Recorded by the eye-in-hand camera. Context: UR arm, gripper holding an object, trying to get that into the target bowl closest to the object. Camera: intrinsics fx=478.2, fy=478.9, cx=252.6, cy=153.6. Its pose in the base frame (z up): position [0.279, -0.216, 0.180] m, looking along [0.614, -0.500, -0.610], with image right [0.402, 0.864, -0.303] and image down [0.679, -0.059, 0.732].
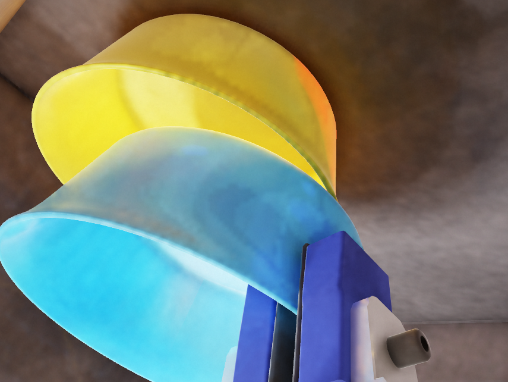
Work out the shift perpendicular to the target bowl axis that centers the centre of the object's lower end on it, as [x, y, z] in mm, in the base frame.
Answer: [-11.6, -17.2, 0.0]
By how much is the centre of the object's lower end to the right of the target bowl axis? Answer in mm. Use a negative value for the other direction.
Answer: 20.5
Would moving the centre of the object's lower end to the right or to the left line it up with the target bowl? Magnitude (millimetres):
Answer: Left, 20.5 mm
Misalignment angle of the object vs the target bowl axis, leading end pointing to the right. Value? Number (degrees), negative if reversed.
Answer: 3
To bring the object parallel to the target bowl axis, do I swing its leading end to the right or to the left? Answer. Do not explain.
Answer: Left
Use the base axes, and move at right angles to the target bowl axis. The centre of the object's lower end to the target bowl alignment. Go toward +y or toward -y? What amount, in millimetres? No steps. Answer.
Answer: -y, 17.2 mm
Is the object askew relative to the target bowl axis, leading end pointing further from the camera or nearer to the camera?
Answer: Further
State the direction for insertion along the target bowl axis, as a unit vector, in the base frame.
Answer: [0.00, 0.00, -1.00]
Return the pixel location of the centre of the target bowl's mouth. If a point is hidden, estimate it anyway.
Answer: (181, 192)
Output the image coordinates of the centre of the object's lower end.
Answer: (230, 222)
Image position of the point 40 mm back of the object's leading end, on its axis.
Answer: (181, 325)
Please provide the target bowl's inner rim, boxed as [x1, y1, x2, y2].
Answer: [37, 68, 334, 273]
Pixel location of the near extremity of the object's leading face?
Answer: (272, 147)
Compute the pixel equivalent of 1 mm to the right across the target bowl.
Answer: 2.7
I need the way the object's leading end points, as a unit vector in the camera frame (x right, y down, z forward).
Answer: [0.34, -0.69, 0.63]
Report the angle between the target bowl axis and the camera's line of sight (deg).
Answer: 60 degrees
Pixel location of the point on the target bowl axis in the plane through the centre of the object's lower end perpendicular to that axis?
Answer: (176, 202)
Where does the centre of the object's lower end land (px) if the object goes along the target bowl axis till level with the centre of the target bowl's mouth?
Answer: (234, 211)
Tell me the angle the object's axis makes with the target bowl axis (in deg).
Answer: 3 degrees
